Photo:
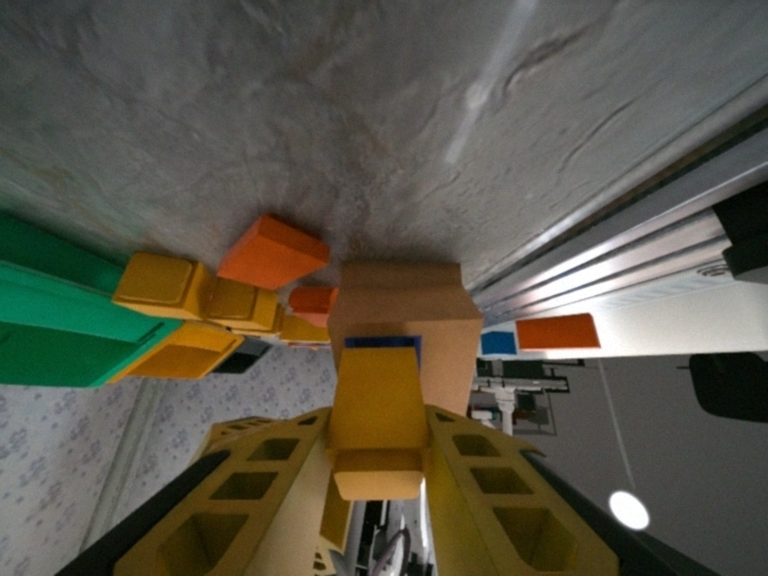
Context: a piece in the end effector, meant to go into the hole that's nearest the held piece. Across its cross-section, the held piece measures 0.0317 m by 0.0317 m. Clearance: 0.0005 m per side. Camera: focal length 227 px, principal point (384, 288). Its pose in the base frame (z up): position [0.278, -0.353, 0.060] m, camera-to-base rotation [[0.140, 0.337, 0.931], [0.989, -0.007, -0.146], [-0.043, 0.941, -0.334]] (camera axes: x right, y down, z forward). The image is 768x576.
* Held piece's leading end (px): (379, 370)
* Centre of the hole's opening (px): (384, 364)
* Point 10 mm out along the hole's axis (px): (384, 381)
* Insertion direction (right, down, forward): [0.01, -0.46, 0.89]
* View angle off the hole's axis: 46°
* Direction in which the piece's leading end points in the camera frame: [-0.01, -0.55, 0.83]
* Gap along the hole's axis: 4 mm
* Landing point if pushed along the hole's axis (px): (379, 364)
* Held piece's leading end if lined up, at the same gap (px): (384, 370)
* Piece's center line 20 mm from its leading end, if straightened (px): (378, 409)

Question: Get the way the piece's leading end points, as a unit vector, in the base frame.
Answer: [0.59, -0.13, -0.80]

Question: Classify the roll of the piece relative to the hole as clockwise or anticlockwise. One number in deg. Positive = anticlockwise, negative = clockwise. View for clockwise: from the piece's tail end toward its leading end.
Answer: -2

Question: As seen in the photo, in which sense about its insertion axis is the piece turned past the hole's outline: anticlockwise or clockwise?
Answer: clockwise

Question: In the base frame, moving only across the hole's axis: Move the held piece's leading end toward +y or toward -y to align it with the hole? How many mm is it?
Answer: 2 mm +y

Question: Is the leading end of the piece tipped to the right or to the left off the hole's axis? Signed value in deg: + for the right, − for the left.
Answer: -1

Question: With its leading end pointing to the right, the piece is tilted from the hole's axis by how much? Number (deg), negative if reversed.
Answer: -1

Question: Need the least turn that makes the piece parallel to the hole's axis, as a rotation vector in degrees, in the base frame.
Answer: [0, -6, 1]

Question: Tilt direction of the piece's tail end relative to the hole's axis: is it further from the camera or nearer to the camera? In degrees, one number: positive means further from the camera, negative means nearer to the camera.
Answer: 6

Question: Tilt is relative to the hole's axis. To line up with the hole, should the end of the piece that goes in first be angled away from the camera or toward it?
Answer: away
